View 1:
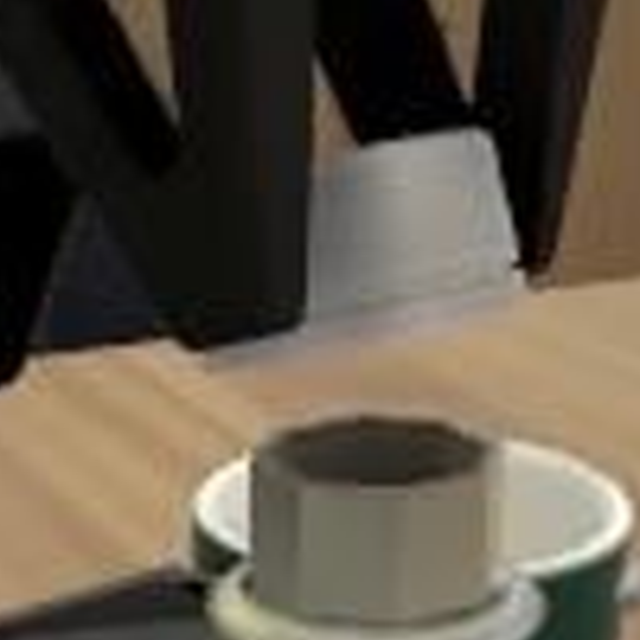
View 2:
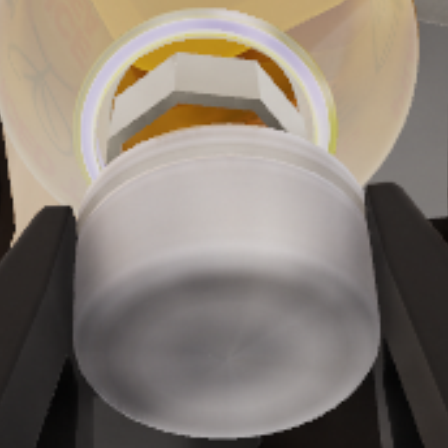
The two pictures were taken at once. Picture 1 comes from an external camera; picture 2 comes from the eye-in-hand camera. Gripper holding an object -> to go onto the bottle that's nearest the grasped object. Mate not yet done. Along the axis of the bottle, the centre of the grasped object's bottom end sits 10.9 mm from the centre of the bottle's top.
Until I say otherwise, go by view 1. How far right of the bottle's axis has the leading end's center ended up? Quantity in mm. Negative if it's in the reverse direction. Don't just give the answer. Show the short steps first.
Leading end at (364, 340), bottle at (377, 451)
Gap along the axis ≈ 10.9 mm
Pushed straight on, it lands at (362, 454)
Its miss has a component of 15.5 px left
Scale that way ≈ 10.78 px/mm
Offset = 15.5 / 10.78 = 1.4 mm
=> -1.4
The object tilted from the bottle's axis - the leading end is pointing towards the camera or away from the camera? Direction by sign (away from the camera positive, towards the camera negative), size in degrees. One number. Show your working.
If it were straight, the object would be seen about 74° from end-on
It's seen about 88° from end-on
Its back end leans 88 - 74 = 14° away from the camera, so its leading end points towards the camera
=> -14
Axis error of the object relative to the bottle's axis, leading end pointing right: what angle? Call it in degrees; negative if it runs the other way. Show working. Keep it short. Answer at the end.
Leading end at (364, 340)
10 mm back along its center line: (343, 229)
If it were straight, that would be at (365, 230)
The difference has a component of 22.4 px left
At about 11.23 px/mm, that's 22.4 / 11.23 = 2.0 mm
Its back end leans asin(2.0 / 10) = 12° that way, so its leading end points right
=> 12
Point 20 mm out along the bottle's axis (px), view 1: (381, 237)
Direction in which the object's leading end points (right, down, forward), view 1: [0.20, 0.96, 0.18]
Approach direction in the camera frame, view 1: [0.03, 0.91, 0.42]
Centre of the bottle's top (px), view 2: (205, 188)
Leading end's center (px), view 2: (223, 235)
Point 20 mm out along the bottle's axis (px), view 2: (206, 279)
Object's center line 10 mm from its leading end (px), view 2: (226, 309)
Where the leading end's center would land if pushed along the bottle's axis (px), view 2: (221, 189)
